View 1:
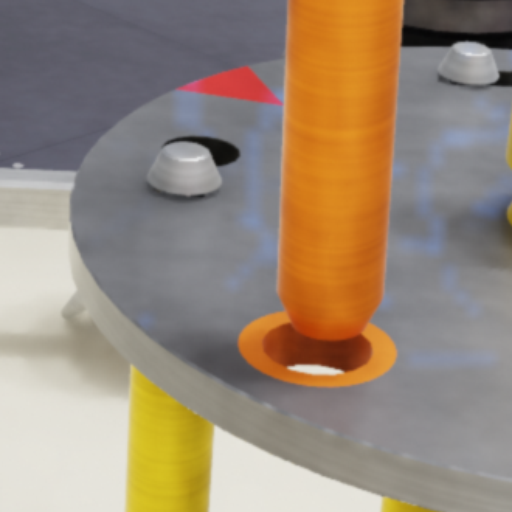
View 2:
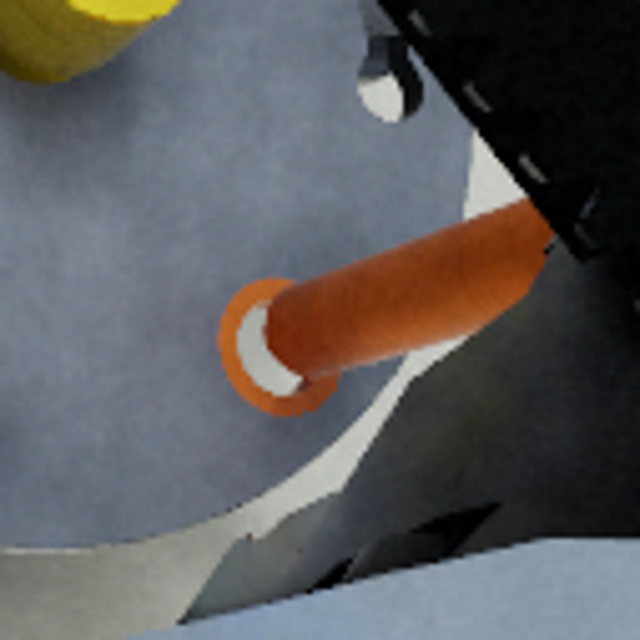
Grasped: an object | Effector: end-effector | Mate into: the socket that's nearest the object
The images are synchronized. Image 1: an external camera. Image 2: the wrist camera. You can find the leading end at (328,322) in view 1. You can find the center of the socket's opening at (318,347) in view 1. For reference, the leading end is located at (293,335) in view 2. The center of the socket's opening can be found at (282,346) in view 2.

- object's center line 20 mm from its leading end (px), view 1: (337,159)
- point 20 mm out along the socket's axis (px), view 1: (332,187)
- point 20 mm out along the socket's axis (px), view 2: (356,318)
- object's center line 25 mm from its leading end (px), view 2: (389,304)
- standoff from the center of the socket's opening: 3.2 mm
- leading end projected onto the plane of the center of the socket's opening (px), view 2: (282,339)
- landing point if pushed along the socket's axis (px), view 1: (326,347)

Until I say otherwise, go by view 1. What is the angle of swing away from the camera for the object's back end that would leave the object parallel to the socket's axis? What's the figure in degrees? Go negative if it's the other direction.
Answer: 0

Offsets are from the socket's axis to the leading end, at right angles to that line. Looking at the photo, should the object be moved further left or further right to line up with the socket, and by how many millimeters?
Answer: Further left, 1.0 mm

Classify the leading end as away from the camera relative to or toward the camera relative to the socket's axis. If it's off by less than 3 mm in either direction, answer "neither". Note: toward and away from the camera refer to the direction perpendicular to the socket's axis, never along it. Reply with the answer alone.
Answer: neither

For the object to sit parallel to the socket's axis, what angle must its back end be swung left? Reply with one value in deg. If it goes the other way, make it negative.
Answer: -2
